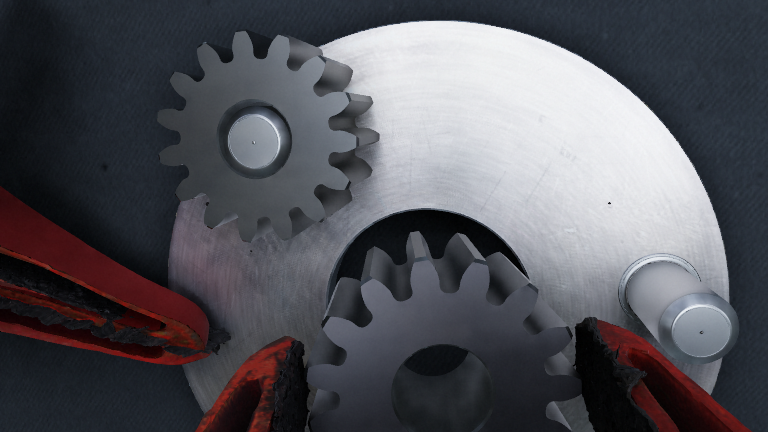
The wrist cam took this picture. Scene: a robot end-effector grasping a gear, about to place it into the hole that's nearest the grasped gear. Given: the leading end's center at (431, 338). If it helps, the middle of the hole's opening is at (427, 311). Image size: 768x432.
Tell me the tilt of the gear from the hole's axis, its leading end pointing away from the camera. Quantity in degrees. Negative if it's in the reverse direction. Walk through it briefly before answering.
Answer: Leading end at (431, 338)
20 mm back along its center line: (440, 380)
If it were straight, that would be at (422, 385)
The difference has a component of 8.7 px toward the camera
At about 5.79 px/mm, that's 8.7 / 5.79 = 1.5 mm
Its back end leans asin(1.5 / 20) = 4° that way, so its leading end points away from the camera
Answer: 4

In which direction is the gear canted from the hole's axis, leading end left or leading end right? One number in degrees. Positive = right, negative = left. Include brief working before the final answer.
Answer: Leading end at (431, 338)
20 mm back along its center line: (440, 380)
If it were straight, that would be at (422, 385)
The difference has a component of 16.4 px right
At about 6.31 px/mm, that's 16.4 / 6.31 = 2.6 mm
Its back end leans asin(2.6 / 20) = 7° that way, so its leading end points left
Answer: -7

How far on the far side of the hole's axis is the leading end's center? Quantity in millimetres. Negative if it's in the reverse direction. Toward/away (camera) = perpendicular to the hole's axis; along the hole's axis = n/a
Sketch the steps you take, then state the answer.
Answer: Leading end at (431, 338), hole at (427, 311)
Gap along the axis ≈ 29.4 mm
Pushed straight in, it lands at (440, 292)
Its miss has a component of 21.4 px toward the camera
Scale that way ≈ 3.9 px/mm
Offset = 21.4 / 3.9 = 5.5 mm
Answer: -5.5

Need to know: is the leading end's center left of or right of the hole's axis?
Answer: Right
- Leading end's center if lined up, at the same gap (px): (414, 361)
